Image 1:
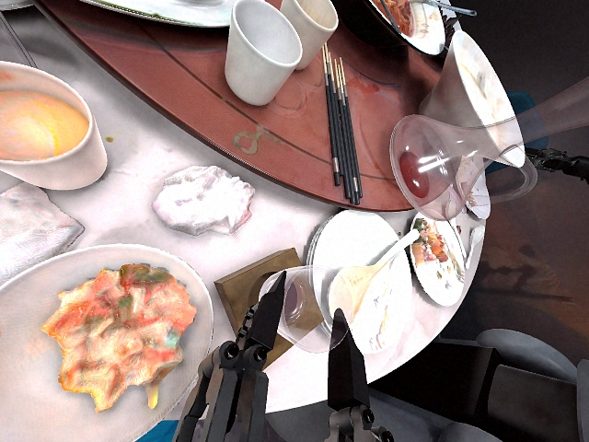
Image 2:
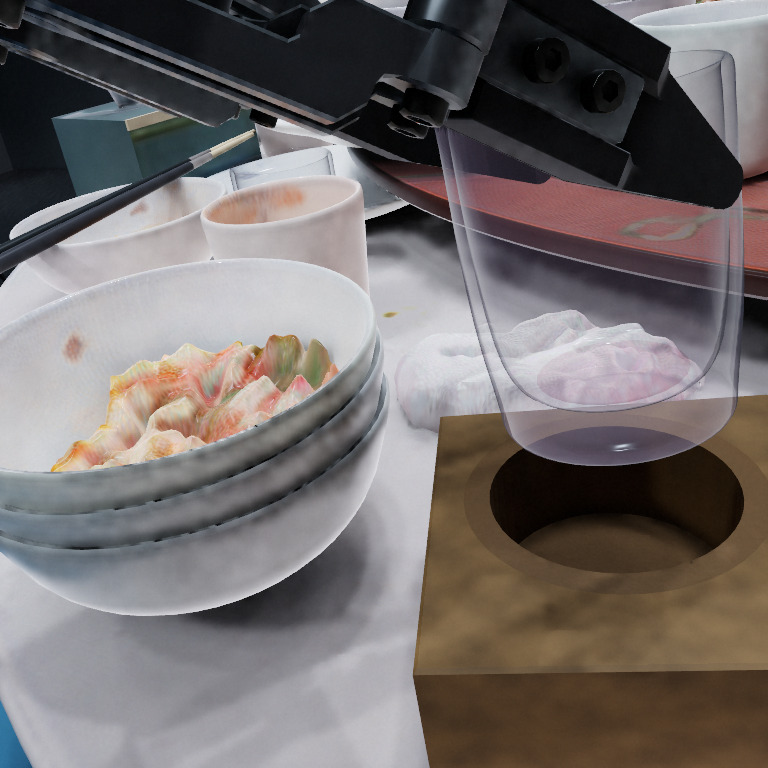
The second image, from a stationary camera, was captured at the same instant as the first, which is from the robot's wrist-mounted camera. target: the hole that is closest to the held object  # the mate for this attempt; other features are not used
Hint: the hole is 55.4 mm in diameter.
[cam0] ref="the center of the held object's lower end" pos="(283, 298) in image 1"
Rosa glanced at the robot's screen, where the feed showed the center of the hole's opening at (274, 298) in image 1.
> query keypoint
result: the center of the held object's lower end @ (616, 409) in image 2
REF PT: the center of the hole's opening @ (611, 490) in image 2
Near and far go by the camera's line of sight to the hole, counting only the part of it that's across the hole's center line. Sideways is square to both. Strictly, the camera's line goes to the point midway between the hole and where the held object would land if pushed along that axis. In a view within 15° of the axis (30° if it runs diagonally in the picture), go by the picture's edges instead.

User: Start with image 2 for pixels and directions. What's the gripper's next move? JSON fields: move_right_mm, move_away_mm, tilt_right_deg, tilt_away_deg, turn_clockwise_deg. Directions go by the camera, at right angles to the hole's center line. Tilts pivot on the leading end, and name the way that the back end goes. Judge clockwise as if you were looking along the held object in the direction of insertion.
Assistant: {"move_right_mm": -1.4, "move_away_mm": -2.3, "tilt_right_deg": 5, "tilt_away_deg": -3, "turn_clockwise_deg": 0}
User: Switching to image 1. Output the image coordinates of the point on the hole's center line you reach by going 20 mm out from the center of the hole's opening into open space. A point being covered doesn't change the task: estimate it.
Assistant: (282, 301)
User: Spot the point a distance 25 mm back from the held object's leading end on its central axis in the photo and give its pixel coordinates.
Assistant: (293, 300)
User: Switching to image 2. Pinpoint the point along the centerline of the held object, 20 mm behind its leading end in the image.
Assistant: (605, 325)
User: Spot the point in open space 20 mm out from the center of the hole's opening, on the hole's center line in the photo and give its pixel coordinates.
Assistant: (609, 415)
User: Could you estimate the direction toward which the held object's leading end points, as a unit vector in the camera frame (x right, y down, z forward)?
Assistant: [0.22, 0.89, 0.39]
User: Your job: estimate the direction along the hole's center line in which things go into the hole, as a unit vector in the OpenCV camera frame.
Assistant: [0.15, 0.87, 0.47]
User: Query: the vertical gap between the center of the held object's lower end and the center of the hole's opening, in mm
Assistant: 20.0
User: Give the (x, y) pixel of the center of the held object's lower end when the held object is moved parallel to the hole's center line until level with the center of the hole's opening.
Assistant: (617, 484)
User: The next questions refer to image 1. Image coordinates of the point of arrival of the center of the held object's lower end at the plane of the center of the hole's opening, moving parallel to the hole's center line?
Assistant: (274, 296)
